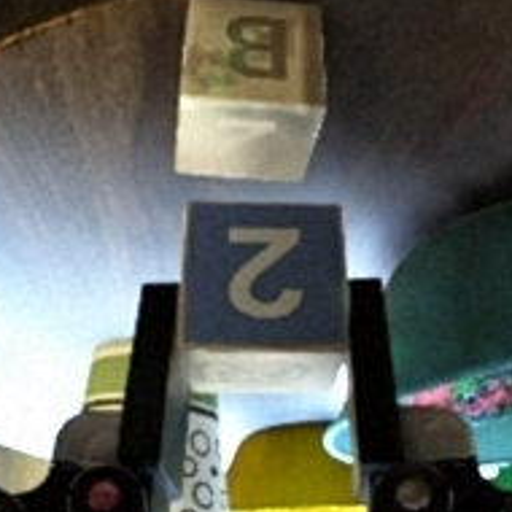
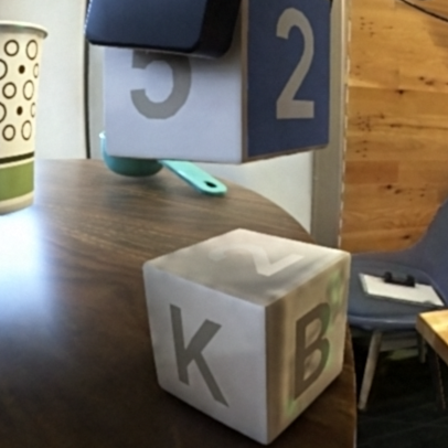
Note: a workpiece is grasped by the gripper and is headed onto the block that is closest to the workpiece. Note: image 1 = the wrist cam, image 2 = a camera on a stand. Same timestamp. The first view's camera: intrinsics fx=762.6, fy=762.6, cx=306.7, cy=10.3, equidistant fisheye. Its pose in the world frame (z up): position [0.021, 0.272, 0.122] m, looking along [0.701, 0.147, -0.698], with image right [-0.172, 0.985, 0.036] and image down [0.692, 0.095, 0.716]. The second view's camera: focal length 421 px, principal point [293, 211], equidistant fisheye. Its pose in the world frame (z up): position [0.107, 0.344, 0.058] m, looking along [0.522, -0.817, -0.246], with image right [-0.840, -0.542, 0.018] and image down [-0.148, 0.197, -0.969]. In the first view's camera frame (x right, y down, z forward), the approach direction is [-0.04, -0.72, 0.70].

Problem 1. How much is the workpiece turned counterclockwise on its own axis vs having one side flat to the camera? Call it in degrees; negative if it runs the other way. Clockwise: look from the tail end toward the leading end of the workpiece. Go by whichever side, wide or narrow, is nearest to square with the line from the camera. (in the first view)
-2
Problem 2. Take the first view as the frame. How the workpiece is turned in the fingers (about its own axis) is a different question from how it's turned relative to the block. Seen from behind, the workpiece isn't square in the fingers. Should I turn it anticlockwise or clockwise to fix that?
anticlockwise
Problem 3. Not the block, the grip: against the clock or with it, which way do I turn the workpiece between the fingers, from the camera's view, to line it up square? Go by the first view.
against
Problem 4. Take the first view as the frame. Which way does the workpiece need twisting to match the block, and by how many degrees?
Clockwise, 5°
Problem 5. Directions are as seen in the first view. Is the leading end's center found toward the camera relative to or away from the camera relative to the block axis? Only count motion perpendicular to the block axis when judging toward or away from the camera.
away
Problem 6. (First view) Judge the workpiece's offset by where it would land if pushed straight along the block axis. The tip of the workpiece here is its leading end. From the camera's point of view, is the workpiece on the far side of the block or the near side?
The far side
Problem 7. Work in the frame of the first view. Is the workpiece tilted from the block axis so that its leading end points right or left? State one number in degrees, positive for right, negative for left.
0
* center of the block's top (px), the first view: [246, 143]
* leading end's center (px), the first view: [261, 235]
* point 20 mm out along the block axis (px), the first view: [245, 226]
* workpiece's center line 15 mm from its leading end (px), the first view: [262, 304]
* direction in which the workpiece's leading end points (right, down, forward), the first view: [-0.03, -0.72, 0.69]
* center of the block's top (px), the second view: [249, 257]
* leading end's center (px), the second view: [220, 151]
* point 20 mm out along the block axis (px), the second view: [248, 151]
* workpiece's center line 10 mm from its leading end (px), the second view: [220, 95]
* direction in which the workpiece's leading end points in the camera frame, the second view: [-0.01, 0.97, 0.24]
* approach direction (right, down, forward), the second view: [-0.02, 0.97, 0.25]
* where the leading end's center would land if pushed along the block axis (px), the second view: [223, 258]
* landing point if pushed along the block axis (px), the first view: [261, 153]
